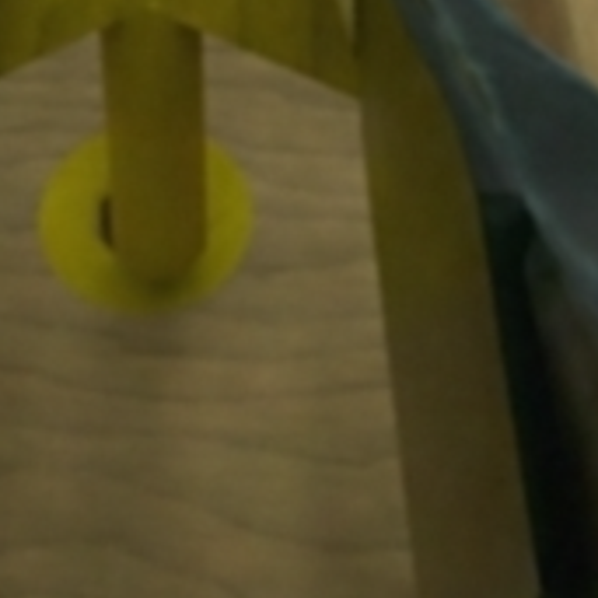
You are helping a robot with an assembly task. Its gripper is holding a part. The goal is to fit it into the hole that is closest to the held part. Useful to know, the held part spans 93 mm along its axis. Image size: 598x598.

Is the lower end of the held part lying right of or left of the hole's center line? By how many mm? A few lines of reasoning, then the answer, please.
Bottom at (162, 249), hole at (146, 213)
Gap along the axis ≈ 2.2 mm
Pushed straight in, it lands at (162, 262)
Its miss has a component of 14.6 px right
Scale that way ≈ 9.01 px/mm
Offset = 14.6 / 9.01 = 1.6 mm
Answer: 1.6 mm right

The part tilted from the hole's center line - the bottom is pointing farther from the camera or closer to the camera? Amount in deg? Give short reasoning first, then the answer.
If it were straight, the part would be seen about 34° from end-on
It's seen about 37° from end-on
Its rear end leans 37 - 34 = 3° farther from the camera, so its bottom points closer to the camera
Answer: 3° closer

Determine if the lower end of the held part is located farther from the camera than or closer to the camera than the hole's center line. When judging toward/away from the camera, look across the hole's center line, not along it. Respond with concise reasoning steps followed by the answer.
Bottom at (162, 249), hole at (146, 213)
Gap along the axis ≈ 2.2 mm
Pushed straight in, it lands at (162, 262)
Its miss has a component of 49.8 px closer to the camera
Scale that way ≈ 8.13 px/mm
Offset = 49.8 / 8.13 = 6.1 mm
Answer: closer

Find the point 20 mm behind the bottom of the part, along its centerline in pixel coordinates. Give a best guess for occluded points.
(156, 119)
